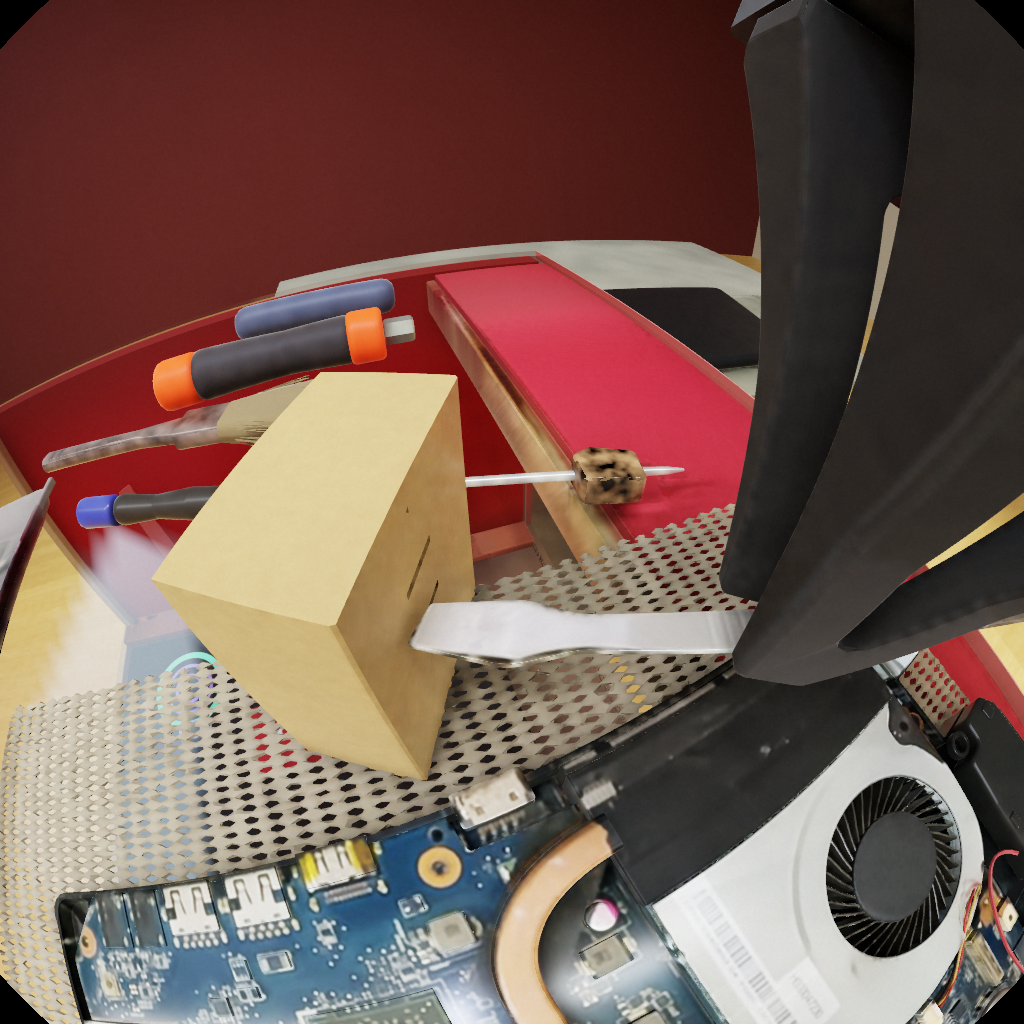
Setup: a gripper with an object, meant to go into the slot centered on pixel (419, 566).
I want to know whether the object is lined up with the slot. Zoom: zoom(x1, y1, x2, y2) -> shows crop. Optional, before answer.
zoom(260, 390, 610, 740)
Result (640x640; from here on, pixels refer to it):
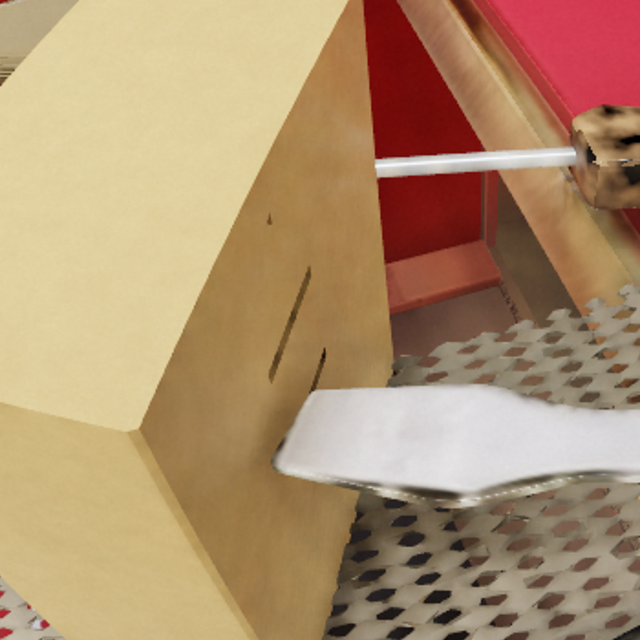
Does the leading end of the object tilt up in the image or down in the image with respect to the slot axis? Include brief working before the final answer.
Leading end at (284, 430)
30 mm back along its center line: (630, 442)
If it were straight, that would be at (626, 476)
The difference has a component of 35.4 px up in the image
At about 11.83 px/mm, that's 35.4 / 11.83 = 3.0 mm
Its tail end leans asin(3.0 / 30) = 6° that way, so its leading end points down in the image
=> Down
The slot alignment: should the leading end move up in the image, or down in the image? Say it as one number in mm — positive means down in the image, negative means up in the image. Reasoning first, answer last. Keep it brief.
Leading end at (284, 430), slot at (291, 322)
Gap along the axis ≈ 1.3 mm
Pushed straight in, it lands at (270, 427)
Its miss has a component of 107.7 px down in the image
Scale that way ≈ 11.06 px/mm
Offset = 107.7 / 11.06 = 9.7 mm
=> -9.7
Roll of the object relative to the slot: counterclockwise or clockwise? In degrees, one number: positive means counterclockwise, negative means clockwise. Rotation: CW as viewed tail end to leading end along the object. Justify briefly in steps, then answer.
Across its leading end, its midline runs from (267, 470) to (300, 392)
Matched to the slot, that would run from (270, 477) to (297, 385)
So it's rolled about 12° clockwise
=> -12
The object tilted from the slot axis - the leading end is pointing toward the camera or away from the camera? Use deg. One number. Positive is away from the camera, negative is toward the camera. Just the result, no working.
5
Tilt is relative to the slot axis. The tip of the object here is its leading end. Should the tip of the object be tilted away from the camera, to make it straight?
No
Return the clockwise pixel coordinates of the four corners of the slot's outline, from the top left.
(309, 263), (311, 275), (271, 385), (268, 374)
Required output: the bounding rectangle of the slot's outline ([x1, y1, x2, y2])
[268, 263, 311, 385]
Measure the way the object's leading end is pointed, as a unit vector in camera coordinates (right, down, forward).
[-0.98, 0.01, 0.18]
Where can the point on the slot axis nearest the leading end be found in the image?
(304, 323)
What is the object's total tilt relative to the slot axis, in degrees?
8
